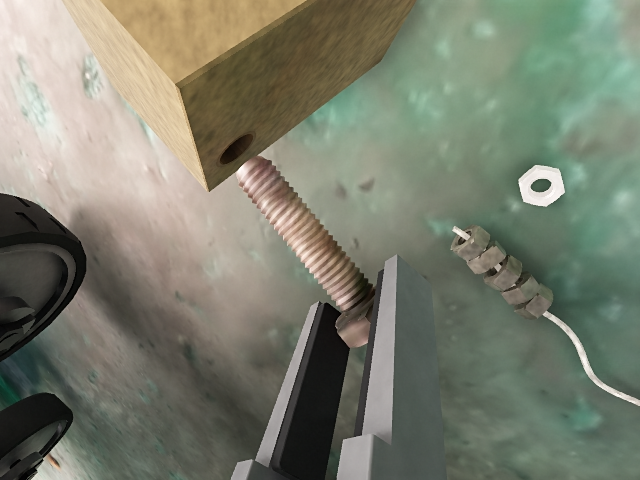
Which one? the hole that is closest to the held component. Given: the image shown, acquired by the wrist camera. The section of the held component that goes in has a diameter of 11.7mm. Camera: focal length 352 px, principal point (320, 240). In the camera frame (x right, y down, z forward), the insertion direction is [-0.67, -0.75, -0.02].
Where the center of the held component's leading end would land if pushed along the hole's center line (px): (232, 148)
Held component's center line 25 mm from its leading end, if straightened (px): (308, 232)
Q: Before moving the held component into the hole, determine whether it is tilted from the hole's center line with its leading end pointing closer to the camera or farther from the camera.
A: Farther
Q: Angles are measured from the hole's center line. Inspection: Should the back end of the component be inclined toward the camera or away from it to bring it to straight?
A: The back end should be inclined 2° away from the camera.
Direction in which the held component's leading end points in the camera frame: [-0.63, -0.77, 0.01]
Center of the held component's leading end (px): (249, 166)
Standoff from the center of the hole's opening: 7 mm
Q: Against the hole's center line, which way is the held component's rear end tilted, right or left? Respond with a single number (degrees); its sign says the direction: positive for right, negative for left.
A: -2
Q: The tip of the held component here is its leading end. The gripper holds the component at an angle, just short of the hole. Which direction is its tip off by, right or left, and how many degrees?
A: Right, 2 degrees
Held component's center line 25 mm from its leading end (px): (305, 234)
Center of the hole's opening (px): (236, 149)
